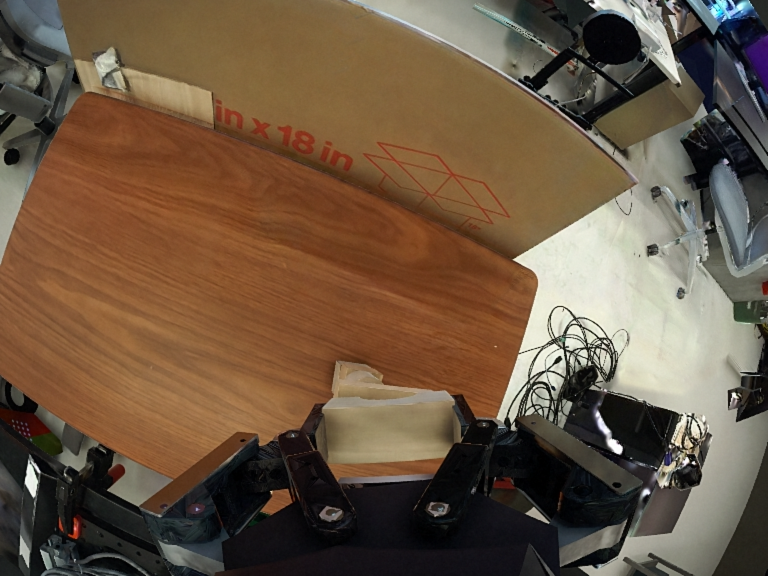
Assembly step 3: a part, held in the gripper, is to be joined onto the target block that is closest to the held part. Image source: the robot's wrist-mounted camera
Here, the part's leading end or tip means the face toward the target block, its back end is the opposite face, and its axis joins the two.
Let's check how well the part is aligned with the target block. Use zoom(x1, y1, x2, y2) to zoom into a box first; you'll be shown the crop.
zoom(280, 270, 500, 490)
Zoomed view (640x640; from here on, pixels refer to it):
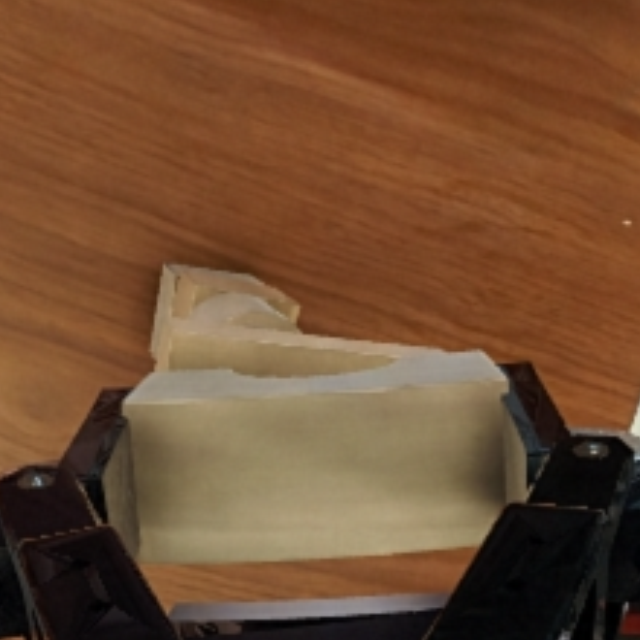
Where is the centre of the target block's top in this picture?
(313, 418)
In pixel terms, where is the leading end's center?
(321, 436)
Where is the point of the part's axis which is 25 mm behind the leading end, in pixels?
(320, 472)
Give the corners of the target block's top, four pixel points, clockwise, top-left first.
(171, 328), (467, 361), (442, 494), (148, 473)
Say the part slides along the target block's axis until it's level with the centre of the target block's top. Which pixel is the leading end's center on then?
(304, 419)
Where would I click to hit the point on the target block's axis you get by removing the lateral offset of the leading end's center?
(329, 435)
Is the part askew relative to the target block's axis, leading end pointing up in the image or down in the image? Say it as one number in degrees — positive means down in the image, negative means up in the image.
+4
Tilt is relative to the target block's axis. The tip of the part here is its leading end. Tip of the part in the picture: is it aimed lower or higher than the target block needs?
lower
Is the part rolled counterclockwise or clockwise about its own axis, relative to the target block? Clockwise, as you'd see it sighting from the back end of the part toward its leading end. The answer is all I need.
Counterclockwise
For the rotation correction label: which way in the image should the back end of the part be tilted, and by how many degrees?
Right, 16°
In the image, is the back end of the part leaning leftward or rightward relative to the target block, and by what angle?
Leftward, 16°
